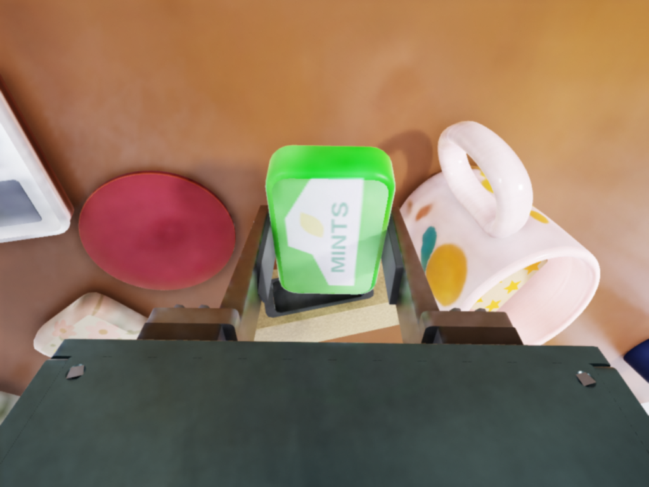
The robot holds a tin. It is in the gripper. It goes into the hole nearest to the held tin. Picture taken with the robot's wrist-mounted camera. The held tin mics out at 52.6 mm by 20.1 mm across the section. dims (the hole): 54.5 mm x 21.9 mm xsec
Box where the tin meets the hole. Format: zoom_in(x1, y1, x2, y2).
zoom_in(190, 100, 470, 380)
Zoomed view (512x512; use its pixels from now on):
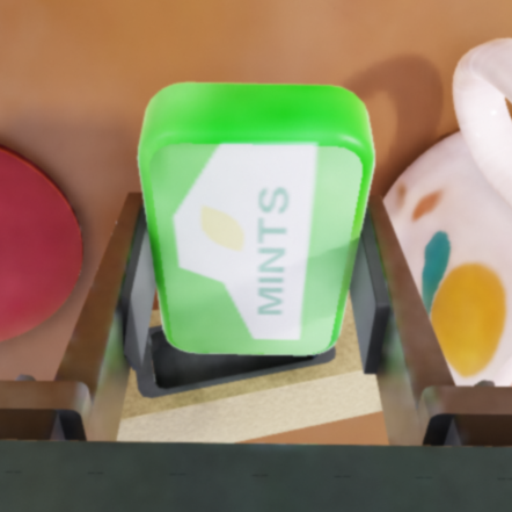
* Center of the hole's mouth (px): x=233, y=345
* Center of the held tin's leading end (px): x=251, y=331
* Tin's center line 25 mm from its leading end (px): x=252, y=281
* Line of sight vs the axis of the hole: 32°
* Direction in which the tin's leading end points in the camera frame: [-0.01, 0.66, 0.75]
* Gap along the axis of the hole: 12.5 mm
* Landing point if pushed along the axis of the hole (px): x=250, y=352
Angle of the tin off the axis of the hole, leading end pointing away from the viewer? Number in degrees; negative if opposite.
-2
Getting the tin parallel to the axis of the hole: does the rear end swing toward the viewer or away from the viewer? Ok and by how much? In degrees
2° toward
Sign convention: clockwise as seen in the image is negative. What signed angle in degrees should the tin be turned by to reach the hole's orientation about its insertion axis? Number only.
14
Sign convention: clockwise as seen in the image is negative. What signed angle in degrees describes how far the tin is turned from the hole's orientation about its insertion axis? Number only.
-14
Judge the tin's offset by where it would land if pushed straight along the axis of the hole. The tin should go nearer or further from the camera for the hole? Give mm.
Further, 2.6 mm.
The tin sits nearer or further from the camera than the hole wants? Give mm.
Nearer, 2.6 mm.
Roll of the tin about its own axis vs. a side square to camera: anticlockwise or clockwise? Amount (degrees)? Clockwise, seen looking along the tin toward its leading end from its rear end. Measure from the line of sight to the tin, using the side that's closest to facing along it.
1° anticlockwise
